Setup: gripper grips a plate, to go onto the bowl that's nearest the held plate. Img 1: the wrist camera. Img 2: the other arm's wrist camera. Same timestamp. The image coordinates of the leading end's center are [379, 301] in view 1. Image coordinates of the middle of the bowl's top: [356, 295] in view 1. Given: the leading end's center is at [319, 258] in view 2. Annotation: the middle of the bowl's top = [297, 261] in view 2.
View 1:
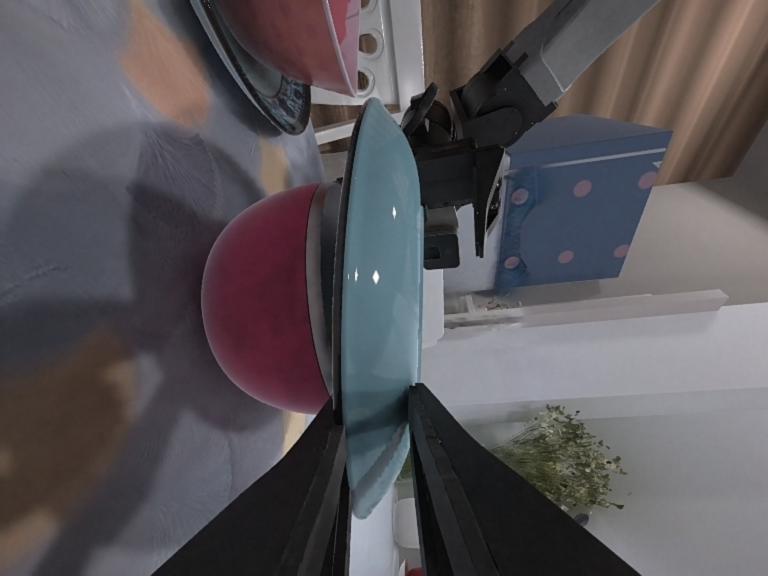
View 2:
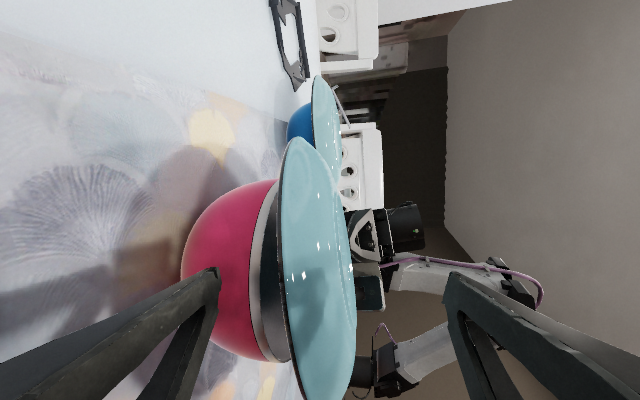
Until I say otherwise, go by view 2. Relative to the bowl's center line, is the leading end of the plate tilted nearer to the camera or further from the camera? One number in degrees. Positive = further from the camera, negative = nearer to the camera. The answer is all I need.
-2
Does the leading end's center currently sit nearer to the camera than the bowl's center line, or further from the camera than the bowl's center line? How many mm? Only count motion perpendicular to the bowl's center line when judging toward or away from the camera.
9 mm further
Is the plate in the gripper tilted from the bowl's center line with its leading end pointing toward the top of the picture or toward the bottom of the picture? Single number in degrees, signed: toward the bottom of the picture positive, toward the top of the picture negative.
7
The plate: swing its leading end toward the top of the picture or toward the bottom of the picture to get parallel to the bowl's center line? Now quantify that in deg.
7 deg up
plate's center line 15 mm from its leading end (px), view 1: [408, 302]
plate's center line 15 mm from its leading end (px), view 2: [338, 256]
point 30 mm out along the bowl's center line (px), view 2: [338, 262]
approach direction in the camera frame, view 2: [-0.98, 0.04, 0.21]
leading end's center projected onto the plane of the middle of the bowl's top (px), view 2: [301, 258]
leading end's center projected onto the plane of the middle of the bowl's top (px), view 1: [354, 304]
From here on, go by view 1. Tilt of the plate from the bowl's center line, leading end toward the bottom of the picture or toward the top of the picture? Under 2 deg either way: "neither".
up
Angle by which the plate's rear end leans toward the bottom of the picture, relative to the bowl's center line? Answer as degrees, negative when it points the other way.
7
